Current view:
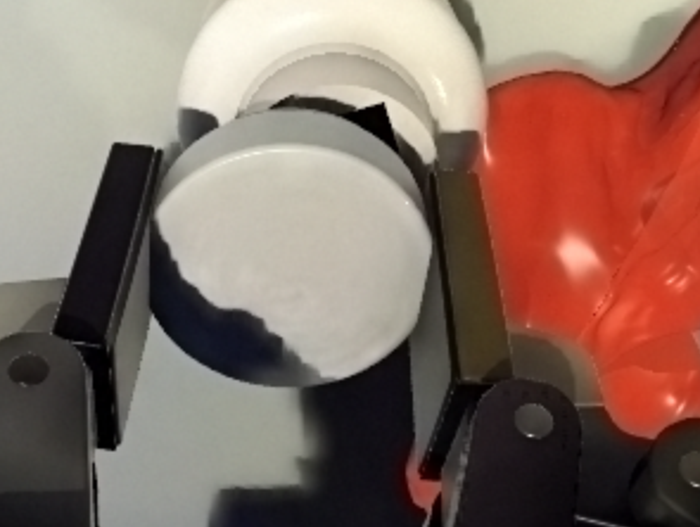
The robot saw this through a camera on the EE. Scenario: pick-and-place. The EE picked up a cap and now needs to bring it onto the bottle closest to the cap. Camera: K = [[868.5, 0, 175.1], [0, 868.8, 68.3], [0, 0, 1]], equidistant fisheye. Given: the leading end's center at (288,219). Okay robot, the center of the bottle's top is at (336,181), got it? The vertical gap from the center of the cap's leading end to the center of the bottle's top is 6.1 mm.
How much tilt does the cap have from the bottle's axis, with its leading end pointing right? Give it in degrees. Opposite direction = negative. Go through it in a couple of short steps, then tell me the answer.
Leading end at (288,219)
10 mm back along its center line: (288,256)
If it were straight, that would be at (287,257)
The difference has a component of 1.0 px right
At about 7.22 px/mm, that's 1.0 / 7.22 = 0.1 mm
Its back end leans asin(0.1 / 10) = 1° that way, so its leading end points left
Final answer: -1
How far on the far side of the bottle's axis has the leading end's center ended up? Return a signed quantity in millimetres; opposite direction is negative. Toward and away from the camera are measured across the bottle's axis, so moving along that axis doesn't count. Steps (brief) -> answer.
Leading end at (288,219), bottle at (336,181)
Gap along the axis ≈ 6.1 mm
Pushed straight on, it lands at (289,198)
Its miss has a component of 17.3 px away from the camera
Scale that way ≈ 5.66 px/mm
Offset = 17.3 / 5.66 = 3.1 mm
Final answer: 3.1
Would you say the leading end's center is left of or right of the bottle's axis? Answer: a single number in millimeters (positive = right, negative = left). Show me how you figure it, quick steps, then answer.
Leading end at (288,219), bottle at (336,181)
Gap along the axis ≈ 6.1 mm
Pushed straight on, it lands at (289,198)
Its miss has a component of 46.6 px left
Scale that way ≈ 6.5 px/mm
Offset = 46.6 / 6.5 = 7.2 mm
Final answer: -7.2
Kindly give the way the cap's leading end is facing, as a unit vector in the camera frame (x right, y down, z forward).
[0.13, -0.36, 0.92]
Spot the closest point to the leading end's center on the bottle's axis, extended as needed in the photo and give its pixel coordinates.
(337,201)
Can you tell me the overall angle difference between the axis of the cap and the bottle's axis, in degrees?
1
